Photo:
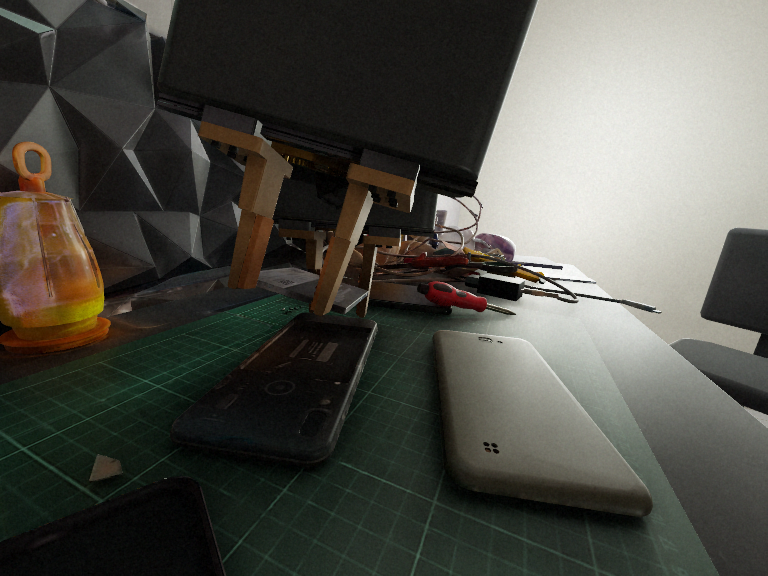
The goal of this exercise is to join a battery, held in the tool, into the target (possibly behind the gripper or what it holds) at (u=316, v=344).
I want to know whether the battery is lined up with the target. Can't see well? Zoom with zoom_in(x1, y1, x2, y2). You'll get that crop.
zoom_in(150, 190, 440, 480)
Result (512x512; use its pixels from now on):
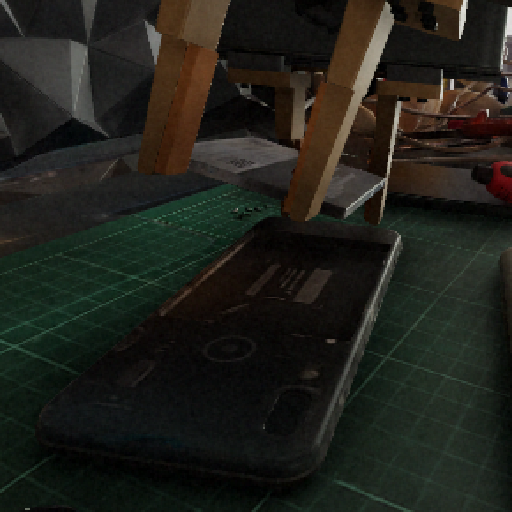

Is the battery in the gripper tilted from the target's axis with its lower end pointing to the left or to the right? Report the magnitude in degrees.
14° left

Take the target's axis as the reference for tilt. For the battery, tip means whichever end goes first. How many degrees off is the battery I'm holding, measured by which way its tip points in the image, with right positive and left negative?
-14°

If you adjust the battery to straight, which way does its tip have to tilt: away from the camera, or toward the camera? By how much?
Away from the camera, 4 degrees

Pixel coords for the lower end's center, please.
(288, 175)

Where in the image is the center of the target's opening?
(293, 273)

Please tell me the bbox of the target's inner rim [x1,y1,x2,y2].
[154, 227, 392, 341]

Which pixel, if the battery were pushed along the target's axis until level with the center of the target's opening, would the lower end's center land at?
(285, 275)

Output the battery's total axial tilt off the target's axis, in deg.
14
